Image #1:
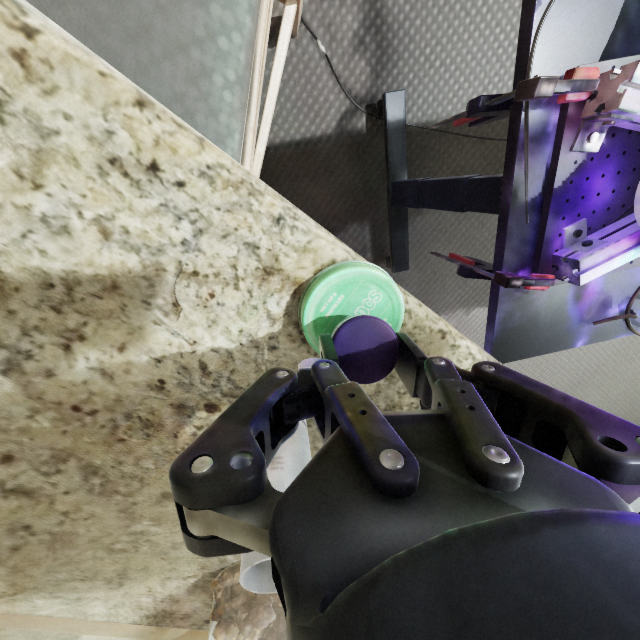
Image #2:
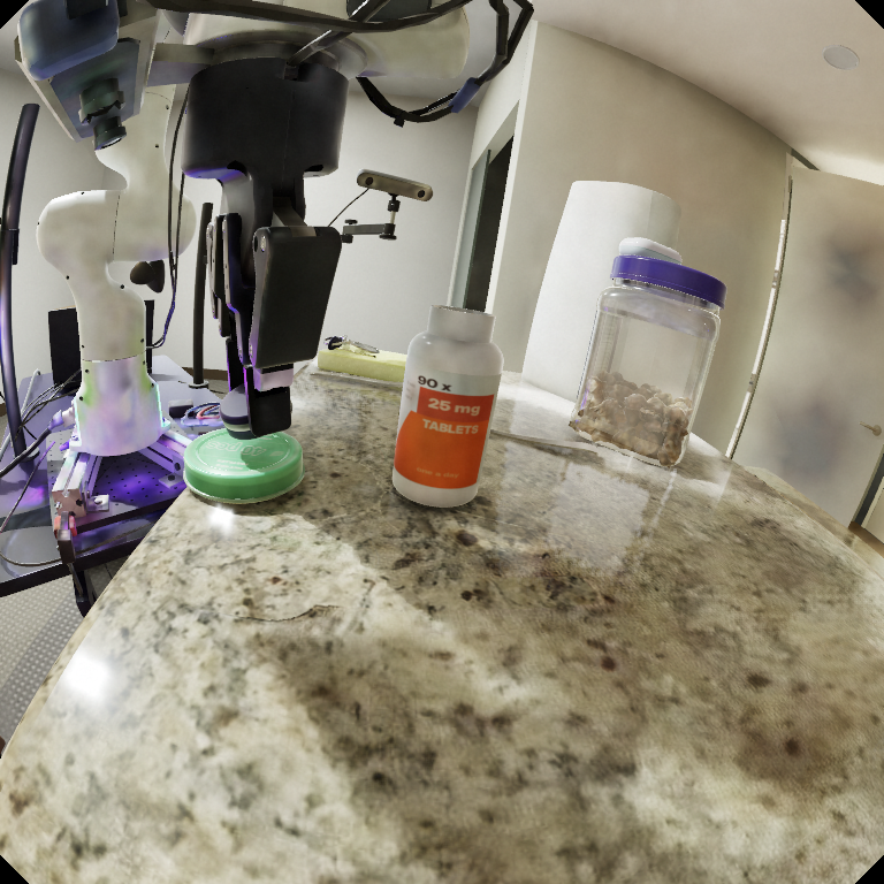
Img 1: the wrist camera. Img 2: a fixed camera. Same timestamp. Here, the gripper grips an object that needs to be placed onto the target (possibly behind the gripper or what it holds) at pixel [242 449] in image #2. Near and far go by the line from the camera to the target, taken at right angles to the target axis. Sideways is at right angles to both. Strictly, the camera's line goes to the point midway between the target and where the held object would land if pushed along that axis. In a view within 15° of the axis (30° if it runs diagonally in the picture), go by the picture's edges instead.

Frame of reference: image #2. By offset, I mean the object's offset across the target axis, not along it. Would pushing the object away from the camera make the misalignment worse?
Yes
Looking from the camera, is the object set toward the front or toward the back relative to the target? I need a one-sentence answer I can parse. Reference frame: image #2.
It is set toward the back.
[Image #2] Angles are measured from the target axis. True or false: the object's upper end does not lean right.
true
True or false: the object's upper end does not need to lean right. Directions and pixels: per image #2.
false
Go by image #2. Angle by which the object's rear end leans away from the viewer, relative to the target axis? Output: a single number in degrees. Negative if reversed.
-12
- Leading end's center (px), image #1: [360, 346]
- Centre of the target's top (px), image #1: [354, 319]
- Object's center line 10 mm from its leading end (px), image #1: [364, 349]
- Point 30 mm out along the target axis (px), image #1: [368, 341]
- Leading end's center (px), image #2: [259, 417]
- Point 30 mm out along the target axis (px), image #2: [241, 398]
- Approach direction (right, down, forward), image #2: [-0.15, 0.92, 0.37]
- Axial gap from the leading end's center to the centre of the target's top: 18.0 mm
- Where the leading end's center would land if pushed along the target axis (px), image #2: [260, 447]
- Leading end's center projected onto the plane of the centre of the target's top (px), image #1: [353, 333]
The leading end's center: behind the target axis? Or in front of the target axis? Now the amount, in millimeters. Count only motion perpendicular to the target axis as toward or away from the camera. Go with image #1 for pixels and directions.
8.9 mm behind
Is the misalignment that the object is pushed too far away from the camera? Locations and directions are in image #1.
Yes
